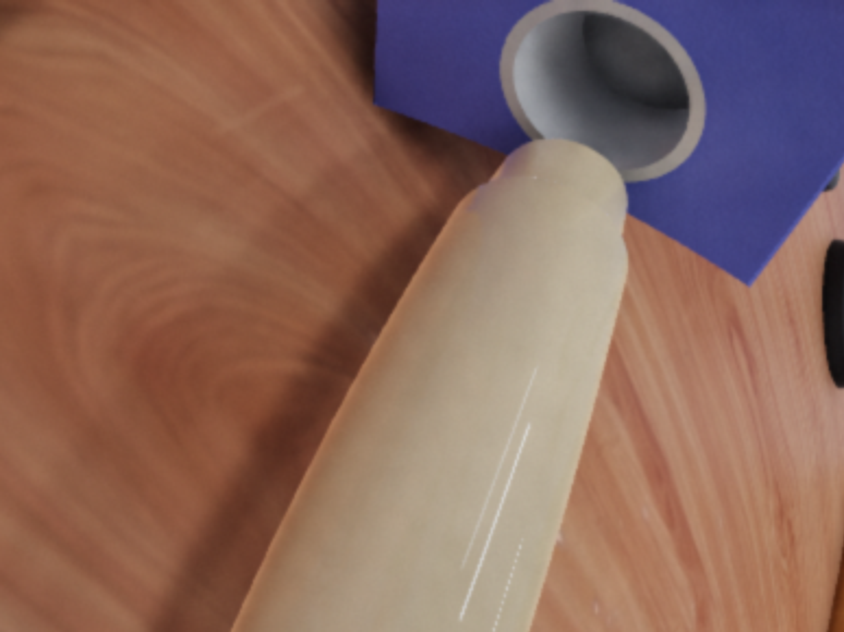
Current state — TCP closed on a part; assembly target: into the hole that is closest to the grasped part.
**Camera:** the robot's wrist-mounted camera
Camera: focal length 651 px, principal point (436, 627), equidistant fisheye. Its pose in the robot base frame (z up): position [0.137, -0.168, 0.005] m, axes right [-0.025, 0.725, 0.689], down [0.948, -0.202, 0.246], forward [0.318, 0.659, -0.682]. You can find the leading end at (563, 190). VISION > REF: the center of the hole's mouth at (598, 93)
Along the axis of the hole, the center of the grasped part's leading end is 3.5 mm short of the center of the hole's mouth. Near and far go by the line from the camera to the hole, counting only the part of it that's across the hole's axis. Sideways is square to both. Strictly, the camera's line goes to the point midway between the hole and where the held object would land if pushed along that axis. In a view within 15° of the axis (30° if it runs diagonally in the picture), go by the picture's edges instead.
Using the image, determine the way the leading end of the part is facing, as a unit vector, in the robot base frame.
[-0.78, 0.60, -0.18]
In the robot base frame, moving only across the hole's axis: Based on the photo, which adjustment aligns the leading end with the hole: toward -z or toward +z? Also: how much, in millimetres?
+z, 14.7 mm
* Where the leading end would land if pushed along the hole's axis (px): (570, 182)
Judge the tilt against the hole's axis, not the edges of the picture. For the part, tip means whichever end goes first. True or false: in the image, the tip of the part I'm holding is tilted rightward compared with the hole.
False
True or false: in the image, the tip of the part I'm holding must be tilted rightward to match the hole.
True
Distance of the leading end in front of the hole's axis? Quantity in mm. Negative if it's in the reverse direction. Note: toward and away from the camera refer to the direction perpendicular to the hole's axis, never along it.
-20.8
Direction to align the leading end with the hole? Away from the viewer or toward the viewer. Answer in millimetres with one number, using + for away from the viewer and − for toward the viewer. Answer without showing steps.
-20.8
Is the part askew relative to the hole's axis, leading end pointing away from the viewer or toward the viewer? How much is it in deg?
Away, 6.9°
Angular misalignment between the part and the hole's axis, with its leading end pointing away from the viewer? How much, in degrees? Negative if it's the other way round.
6.9
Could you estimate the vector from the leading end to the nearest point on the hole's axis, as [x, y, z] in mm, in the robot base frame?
[-11.3, -12.2, 14.7]
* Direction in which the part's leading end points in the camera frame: [0.33, -0.90, 0.27]
